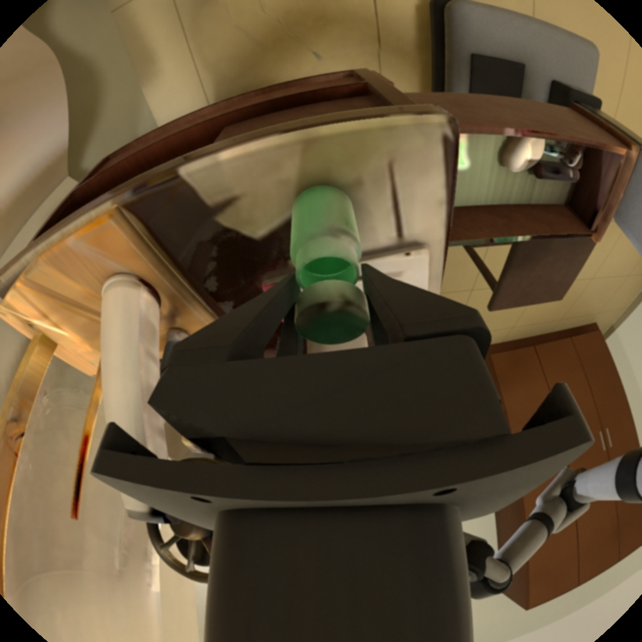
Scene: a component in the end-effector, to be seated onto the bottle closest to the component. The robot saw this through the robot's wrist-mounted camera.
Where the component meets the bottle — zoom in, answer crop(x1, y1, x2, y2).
crop(250, 200, 390, 340)
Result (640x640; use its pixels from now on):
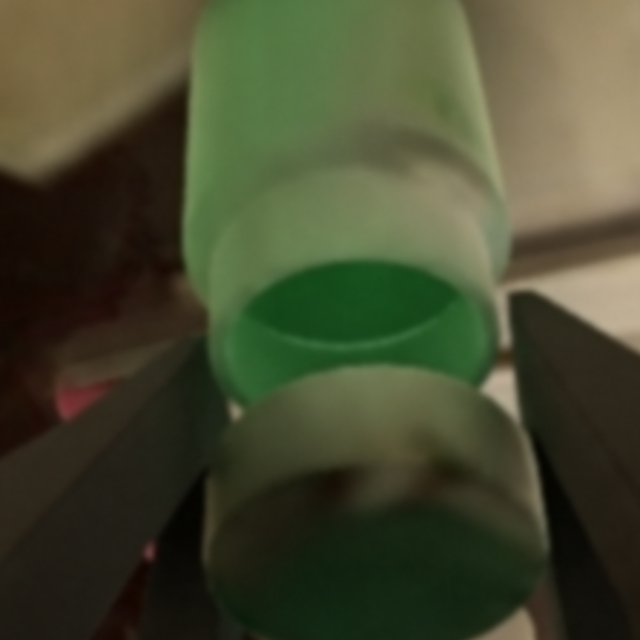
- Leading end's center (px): [371, 476]
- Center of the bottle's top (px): [356, 356]
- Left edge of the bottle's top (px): [208, 368]
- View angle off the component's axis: 50°
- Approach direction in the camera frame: [-0.04, -0.83, 0.56]
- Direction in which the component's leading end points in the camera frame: [-0.02, -0.80, 0.60]
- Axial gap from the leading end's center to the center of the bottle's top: 3.4 mm
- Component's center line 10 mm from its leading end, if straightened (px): [378, 569]
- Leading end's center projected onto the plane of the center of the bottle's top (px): [369, 447]
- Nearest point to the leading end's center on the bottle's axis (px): [358, 386]
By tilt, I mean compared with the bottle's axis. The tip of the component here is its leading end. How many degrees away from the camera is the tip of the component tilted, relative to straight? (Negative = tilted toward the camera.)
3°
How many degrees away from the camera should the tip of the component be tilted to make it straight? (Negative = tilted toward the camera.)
-3°
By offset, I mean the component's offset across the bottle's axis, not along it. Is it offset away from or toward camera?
Away
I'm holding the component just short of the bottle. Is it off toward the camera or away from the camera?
It's off away from the camera.
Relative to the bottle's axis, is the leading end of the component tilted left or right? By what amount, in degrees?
1° right
